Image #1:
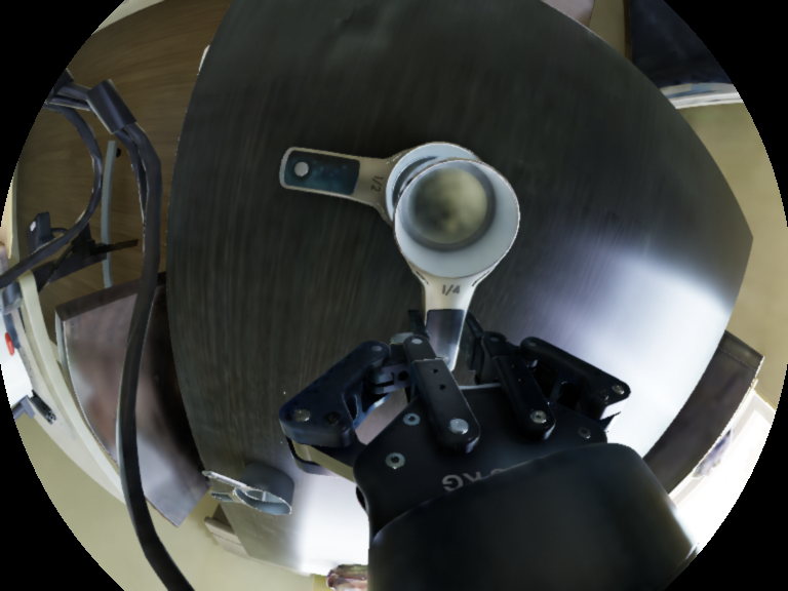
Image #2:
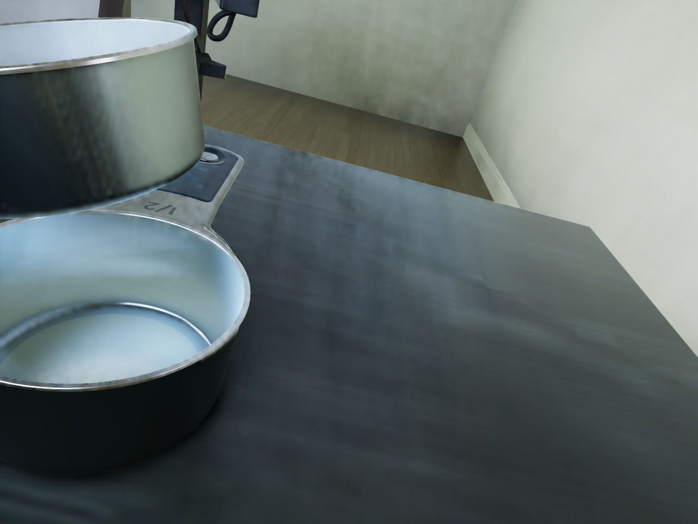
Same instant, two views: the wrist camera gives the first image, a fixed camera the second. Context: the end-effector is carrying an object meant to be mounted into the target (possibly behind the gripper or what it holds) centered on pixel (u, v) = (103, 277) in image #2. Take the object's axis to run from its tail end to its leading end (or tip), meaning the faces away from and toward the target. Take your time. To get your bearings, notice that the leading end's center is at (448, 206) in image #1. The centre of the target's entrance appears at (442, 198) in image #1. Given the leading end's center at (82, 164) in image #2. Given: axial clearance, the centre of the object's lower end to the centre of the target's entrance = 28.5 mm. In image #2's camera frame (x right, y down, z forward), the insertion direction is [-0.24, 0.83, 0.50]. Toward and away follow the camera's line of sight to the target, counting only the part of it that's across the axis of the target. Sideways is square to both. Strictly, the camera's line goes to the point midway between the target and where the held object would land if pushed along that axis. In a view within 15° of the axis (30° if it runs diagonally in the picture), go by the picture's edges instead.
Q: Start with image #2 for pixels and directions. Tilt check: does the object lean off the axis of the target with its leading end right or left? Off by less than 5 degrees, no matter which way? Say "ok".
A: right
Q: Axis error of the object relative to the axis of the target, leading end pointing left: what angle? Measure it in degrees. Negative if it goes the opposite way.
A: -14
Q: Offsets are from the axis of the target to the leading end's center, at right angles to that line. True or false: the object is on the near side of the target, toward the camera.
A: False
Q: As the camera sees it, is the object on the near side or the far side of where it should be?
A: the far side
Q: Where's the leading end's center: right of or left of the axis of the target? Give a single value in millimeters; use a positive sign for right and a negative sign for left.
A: -3.6
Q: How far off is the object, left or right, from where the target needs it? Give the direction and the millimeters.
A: 3.6 mm left
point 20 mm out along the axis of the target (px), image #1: (449, 198)
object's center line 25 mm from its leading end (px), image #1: (458, 223)
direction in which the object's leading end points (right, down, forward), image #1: [-0.01, -0.58, 0.81]
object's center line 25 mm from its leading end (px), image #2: (39, 41)
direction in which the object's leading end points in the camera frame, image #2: [0.02, 0.83, 0.55]
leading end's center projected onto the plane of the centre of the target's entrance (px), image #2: (86, 271)
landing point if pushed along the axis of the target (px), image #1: (438, 204)
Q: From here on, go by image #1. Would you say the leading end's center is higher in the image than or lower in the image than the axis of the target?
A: lower
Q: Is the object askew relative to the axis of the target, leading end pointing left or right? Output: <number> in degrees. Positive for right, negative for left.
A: 0
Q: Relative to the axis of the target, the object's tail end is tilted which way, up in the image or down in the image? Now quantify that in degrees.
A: down, 15 degrees
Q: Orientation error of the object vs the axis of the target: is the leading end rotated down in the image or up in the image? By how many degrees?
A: up, 15 degrees
